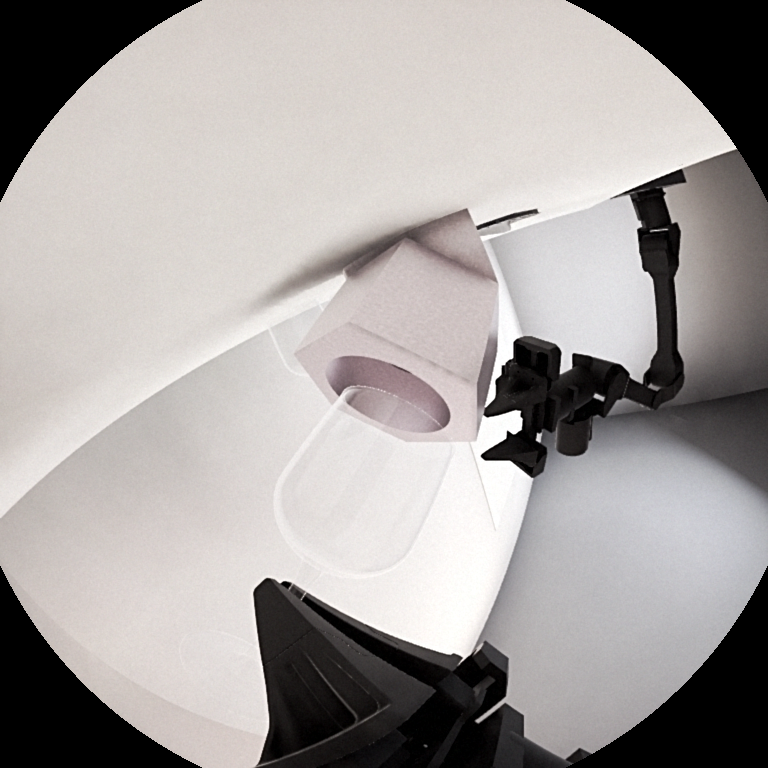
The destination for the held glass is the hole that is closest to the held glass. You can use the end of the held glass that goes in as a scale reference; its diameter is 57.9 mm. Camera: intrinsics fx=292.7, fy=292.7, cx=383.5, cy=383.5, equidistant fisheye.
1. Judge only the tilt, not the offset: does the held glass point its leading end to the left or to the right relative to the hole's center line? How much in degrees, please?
6.7° right
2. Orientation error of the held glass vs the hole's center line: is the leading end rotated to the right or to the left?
right
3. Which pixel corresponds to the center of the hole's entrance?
(385, 399)
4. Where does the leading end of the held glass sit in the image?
(397, 425)
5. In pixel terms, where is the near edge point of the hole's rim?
(397, 365)
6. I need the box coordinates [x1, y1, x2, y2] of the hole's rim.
[325, 355, 450, 432]
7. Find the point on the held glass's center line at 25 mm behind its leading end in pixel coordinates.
(368, 476)
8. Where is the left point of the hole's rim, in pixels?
(325, 373)
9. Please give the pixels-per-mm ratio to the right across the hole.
2.3
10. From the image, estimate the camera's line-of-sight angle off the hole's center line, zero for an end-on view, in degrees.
65.1
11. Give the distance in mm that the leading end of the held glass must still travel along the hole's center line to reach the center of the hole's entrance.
9.2 mm
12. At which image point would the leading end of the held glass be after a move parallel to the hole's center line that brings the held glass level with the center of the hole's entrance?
(404, 408)
